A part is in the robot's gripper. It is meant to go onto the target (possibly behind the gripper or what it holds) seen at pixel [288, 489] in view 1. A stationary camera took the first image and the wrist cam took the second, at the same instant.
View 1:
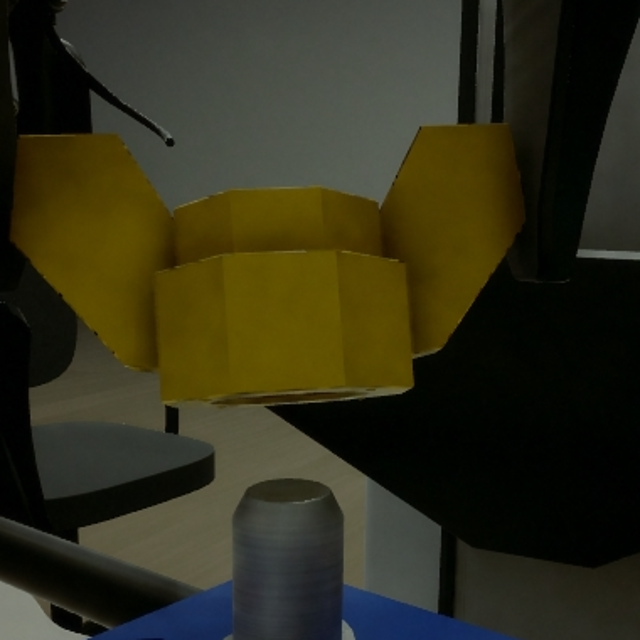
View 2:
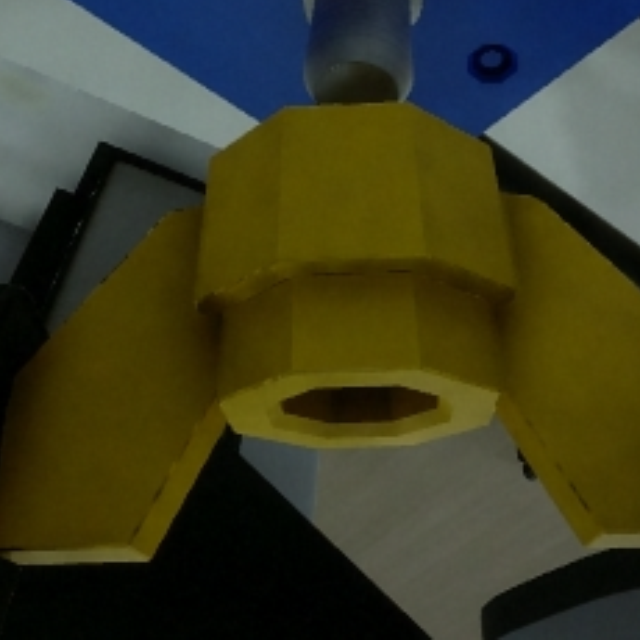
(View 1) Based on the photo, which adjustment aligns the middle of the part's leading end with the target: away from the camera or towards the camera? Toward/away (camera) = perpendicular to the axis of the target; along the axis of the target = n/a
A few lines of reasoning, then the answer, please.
View 1: leading end at [290, 400], target at [288, 489]
View 2: leading end at [351, 176], target at [356, 95]
Let g be the gap along the axis, d the offset away from view 1's camera, and s the offset to the right in view 1
s ≈ 0.2 mm
In view 1 it looks 12.7 mm out along the axis: 0.96 g + 0.29 d = 12.7
In view 2 it looks 10.3 mm out along the axis: 0.66 g + 0.75 d + 0.06 s = 10.3
Solving: g = 12.4 mm, d = 2.8 mm
=> towards

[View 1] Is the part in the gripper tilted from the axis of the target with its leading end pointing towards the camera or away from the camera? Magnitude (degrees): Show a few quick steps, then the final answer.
If it were straight, the part would be seen about 79° from end-on
It's seen about 93° from end-on
Its rear end leans 93 - 79 = 14° away from the camera, so its leading end points towards the camera
=> towards, 14°

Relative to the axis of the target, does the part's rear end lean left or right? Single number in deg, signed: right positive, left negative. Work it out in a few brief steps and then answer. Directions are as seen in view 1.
Leading end at [290, 400]
30 mm back along its center line: [276, 193]
If it were straight, that would be at [291, 185]
The difference has a component of 15.1 px left
At about 7.2 px/mm, that's 15.1 / 7.2 = 2.1 mm
Its rear end leans asin(2.1 / 30) = 4° that way, so its leading end points right
=> -4
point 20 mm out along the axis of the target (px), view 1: [289, 350]
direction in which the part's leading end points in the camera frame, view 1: [0.07, 1.00, -0.04]
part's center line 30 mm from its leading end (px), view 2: [361, 448]
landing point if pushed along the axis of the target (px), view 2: [355, 110]
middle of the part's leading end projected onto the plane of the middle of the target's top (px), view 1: [290, 483]
